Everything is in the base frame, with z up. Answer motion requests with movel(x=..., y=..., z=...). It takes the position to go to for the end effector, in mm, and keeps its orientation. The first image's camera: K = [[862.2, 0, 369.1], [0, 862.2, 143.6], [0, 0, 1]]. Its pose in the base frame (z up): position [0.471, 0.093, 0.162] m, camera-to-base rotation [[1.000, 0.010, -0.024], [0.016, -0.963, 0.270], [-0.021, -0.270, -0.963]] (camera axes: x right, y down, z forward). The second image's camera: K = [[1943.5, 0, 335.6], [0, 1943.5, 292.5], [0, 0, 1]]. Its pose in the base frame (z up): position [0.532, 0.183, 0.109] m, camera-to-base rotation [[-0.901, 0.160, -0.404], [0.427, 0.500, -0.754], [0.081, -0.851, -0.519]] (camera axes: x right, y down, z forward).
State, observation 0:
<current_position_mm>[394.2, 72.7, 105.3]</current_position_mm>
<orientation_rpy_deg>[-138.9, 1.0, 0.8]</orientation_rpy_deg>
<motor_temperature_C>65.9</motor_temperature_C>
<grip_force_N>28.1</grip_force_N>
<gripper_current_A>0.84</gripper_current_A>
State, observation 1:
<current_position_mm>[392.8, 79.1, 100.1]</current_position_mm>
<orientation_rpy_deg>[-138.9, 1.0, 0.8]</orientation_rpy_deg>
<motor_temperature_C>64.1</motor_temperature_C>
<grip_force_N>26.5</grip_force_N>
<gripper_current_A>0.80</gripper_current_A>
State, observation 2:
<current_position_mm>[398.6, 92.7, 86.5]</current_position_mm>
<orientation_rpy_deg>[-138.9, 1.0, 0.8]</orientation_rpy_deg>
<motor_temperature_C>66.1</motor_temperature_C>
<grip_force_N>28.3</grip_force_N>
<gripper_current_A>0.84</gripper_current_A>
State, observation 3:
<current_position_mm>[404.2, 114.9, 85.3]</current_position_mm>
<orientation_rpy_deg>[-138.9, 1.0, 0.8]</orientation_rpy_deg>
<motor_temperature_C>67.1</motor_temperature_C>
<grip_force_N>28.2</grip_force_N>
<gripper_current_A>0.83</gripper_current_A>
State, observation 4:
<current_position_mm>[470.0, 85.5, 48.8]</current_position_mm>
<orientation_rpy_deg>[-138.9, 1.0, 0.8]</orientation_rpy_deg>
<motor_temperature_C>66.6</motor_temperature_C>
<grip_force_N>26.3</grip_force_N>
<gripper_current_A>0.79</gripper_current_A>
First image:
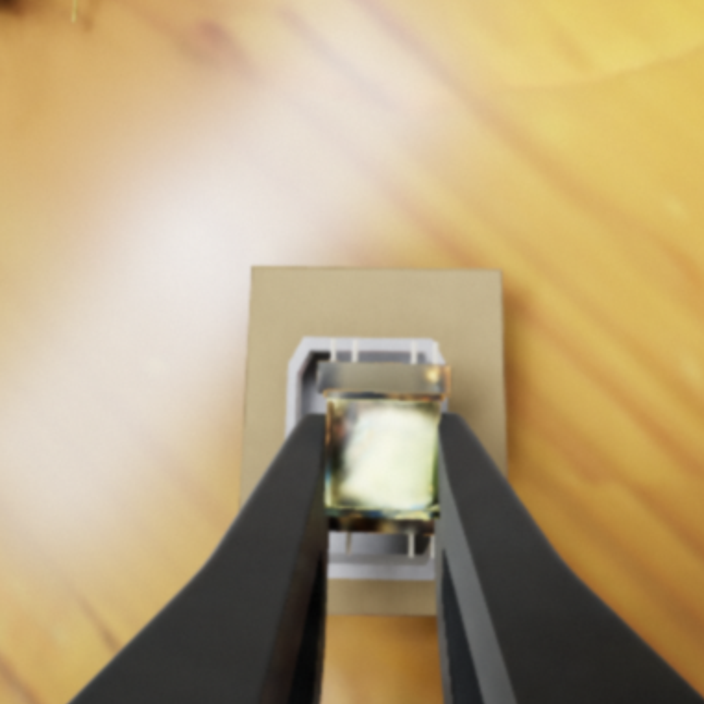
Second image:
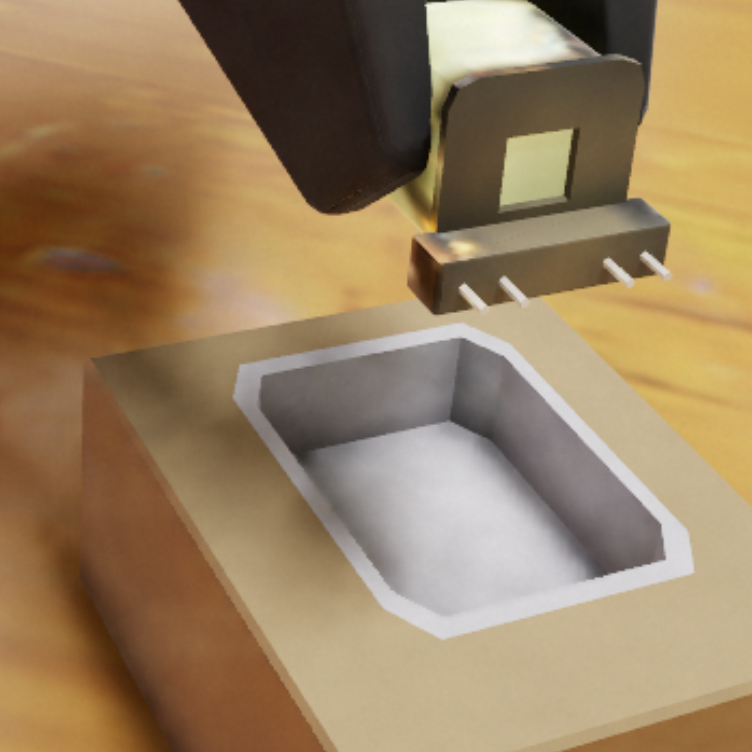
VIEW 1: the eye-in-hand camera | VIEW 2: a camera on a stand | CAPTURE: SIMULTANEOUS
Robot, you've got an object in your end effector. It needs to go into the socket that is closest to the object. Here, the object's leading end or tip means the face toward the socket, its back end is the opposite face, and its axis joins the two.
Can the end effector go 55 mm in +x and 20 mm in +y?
movel(x=525.0, y=105.5, z=48.8)
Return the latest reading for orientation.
[-138.9, 1.0, 0.8]
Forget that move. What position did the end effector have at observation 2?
[398.6, 92.7, 86.5]
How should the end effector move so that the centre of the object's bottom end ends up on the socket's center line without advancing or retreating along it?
movel(x=467.4, y=82.5, z=48.8)
